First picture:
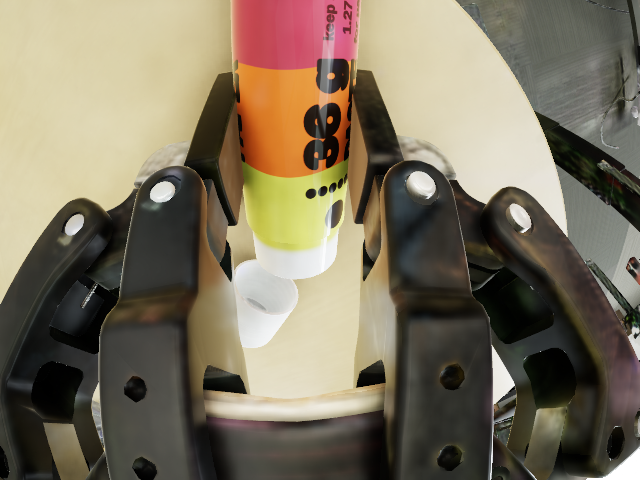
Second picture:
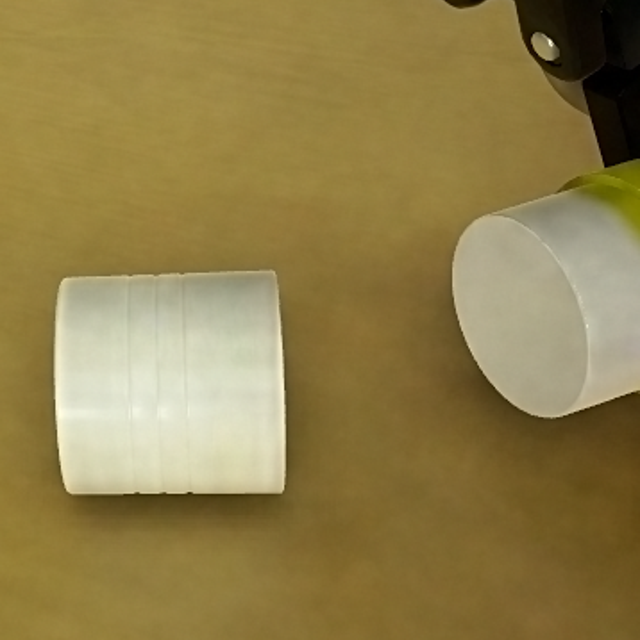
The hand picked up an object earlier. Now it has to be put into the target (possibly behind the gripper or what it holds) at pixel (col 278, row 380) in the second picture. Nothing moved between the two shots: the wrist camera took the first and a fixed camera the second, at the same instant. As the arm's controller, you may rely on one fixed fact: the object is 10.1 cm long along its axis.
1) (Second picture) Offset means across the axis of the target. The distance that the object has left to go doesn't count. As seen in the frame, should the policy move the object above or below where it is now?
Below
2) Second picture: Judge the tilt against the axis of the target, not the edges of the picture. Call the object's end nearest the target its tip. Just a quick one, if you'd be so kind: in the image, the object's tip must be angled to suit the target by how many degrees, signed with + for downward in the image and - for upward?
-15°
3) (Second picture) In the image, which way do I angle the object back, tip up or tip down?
Tip up
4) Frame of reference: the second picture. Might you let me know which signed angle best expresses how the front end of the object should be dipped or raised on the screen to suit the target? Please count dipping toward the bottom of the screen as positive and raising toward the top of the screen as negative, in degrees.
-15°
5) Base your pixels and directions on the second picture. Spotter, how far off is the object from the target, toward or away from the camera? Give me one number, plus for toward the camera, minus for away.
+4.9 mm
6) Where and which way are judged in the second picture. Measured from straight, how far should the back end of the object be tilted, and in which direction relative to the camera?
22°, toward the camera
